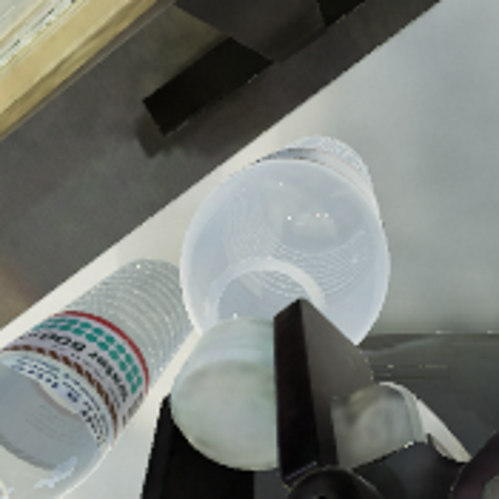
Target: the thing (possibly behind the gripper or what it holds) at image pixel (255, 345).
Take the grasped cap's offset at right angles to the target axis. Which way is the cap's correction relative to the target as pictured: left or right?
Left
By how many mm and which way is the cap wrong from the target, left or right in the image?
2.3 mm right
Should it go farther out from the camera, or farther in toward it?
Farther in toward the camera, 3.1 mm.
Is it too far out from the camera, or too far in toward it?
Too far out from the camera, 3.1 mm.
